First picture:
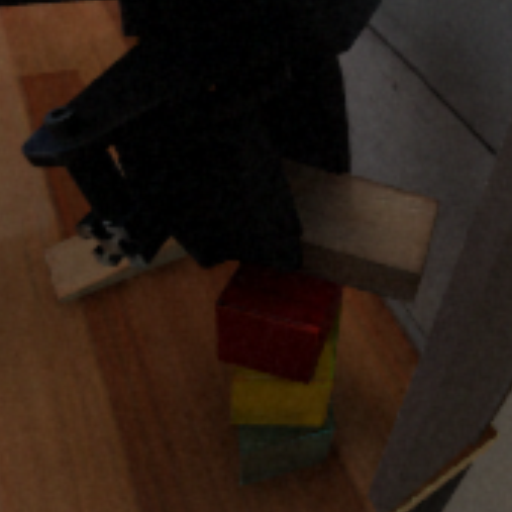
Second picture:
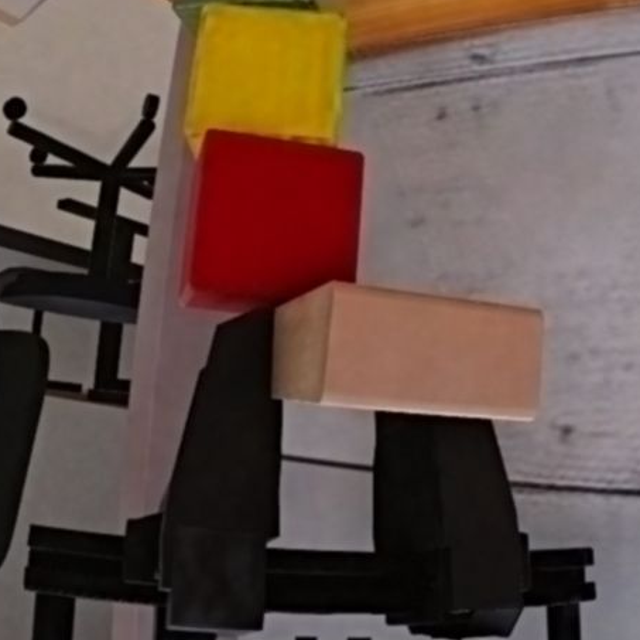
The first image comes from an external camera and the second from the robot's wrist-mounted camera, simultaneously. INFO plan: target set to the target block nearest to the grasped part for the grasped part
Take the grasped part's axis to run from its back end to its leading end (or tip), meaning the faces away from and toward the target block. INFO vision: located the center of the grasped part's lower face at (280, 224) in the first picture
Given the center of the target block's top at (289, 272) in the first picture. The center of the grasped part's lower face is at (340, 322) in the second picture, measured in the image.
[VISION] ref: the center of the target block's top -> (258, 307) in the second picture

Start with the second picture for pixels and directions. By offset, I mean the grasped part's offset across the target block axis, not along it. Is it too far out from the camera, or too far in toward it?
Too far in toward the camera, 5.6 mm.
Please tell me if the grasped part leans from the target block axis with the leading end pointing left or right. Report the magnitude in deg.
1° right
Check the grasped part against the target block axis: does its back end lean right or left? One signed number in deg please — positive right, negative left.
-1
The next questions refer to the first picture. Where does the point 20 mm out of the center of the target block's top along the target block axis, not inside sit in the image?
(293, 226)
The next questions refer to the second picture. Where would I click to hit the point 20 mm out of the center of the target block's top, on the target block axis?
(249, 413)
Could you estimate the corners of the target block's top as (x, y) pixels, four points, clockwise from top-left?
(186, 288), (356, 308), (315, 322), (176, 306)
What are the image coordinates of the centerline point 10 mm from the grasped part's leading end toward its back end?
(335, 377)
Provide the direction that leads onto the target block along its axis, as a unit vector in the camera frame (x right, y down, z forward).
[0.09, -0.98, 0.18]
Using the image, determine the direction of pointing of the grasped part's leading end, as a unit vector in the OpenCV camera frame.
[0.10, -0.98, 0.18]
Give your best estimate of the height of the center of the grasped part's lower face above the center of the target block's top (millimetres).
2.1
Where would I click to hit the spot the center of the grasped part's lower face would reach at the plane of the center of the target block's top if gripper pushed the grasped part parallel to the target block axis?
(341, 311)
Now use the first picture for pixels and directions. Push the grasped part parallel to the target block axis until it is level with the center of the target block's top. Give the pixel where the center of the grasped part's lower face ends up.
(279, 228)
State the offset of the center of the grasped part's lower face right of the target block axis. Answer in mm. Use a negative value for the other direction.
-3.6
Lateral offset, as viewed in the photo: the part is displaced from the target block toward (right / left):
Left
